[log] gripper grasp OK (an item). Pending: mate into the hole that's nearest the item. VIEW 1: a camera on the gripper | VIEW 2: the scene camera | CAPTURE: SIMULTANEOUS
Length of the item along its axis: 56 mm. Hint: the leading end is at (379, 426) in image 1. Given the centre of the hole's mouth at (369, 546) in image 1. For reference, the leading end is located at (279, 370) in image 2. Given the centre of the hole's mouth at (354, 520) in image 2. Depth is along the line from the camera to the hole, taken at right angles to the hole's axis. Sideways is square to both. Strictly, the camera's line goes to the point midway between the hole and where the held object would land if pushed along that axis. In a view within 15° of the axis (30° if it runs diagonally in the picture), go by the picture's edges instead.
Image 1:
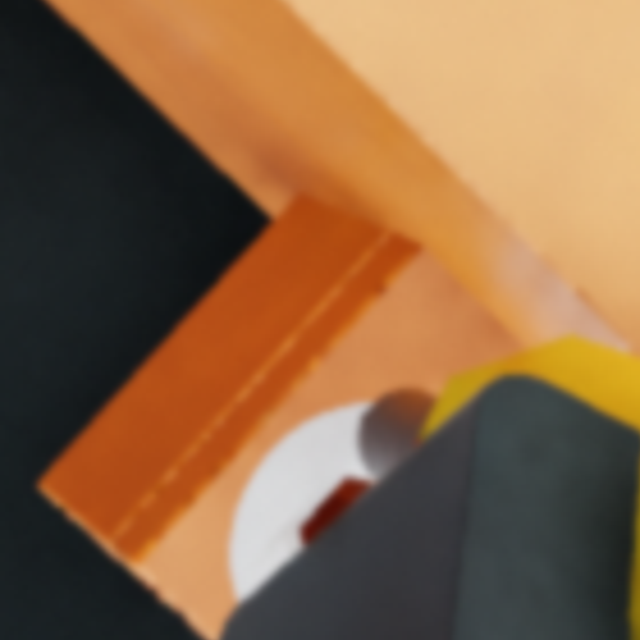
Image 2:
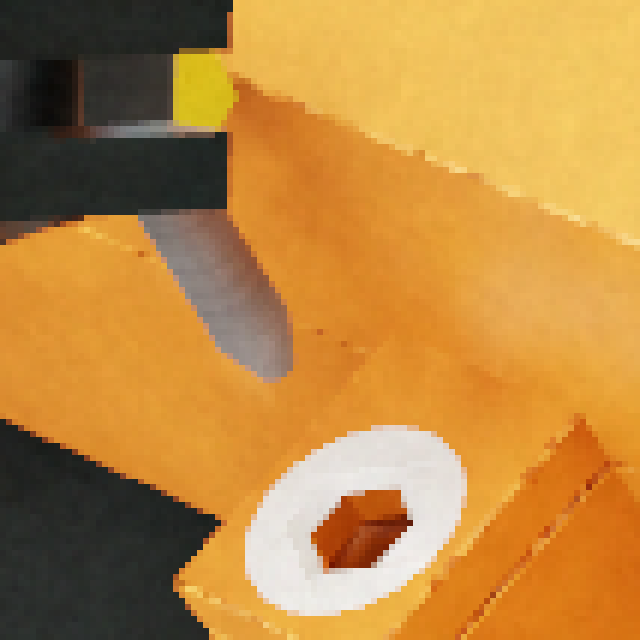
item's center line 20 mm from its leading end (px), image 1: (526, 495)
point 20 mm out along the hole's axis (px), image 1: (504, 636)
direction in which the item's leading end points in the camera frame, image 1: [-0.31, -0.18, 0.93]
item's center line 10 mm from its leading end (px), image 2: (213, 264)
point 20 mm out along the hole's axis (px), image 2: (219, 318)
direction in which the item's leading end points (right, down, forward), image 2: [0.35, 0.66, 0.66]
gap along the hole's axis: 7.1 mm
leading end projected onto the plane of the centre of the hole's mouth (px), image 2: (326, 440)
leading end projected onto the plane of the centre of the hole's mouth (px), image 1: (335, 401)
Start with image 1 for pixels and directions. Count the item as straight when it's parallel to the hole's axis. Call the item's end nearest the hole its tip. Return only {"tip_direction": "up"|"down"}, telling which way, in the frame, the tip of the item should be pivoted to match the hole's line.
{"tip_direction": "up"}
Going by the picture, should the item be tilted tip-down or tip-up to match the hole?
tip-up
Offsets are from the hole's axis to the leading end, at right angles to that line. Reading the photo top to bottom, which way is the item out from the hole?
Toward the top
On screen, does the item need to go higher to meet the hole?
No
